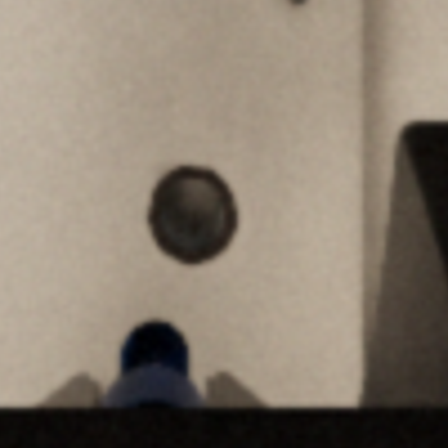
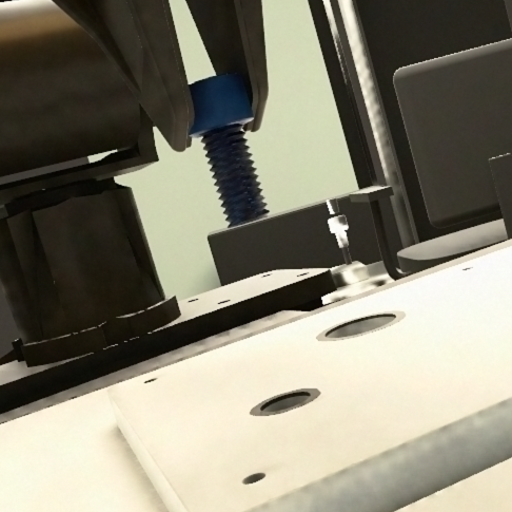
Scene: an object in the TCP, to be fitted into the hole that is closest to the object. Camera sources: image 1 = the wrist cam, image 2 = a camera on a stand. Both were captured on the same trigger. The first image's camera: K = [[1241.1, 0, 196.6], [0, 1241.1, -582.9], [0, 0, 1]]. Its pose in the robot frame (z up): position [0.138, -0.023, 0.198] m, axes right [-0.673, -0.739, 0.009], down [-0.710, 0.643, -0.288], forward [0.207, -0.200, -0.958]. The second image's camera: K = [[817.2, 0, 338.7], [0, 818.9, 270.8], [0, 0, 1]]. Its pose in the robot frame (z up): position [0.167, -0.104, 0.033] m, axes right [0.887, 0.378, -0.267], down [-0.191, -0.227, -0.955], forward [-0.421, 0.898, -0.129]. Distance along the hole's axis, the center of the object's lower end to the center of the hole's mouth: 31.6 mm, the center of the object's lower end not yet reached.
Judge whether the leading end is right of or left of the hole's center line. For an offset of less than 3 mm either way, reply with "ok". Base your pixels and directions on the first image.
Left
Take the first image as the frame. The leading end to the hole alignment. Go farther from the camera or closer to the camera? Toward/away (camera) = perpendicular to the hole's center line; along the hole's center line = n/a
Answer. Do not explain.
Closer
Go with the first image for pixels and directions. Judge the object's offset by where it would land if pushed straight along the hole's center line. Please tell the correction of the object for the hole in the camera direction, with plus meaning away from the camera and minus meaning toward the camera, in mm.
-6 mm
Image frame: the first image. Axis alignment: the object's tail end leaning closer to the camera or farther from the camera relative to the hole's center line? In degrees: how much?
1.1° farther
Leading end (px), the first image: (154, 358)
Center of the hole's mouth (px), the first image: (192, 214)
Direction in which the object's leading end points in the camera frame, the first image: [-0.02, 0.27, 0.96]
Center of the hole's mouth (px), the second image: (285, 401)
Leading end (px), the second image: (249, 221)
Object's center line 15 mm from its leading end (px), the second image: (224, 140)
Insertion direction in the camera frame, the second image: [0.27, 0.96, 0.13]
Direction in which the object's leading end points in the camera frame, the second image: [0.28, 0.95, 0.11]
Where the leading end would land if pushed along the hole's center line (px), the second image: (297, 387)
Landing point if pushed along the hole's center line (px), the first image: (159, 260)
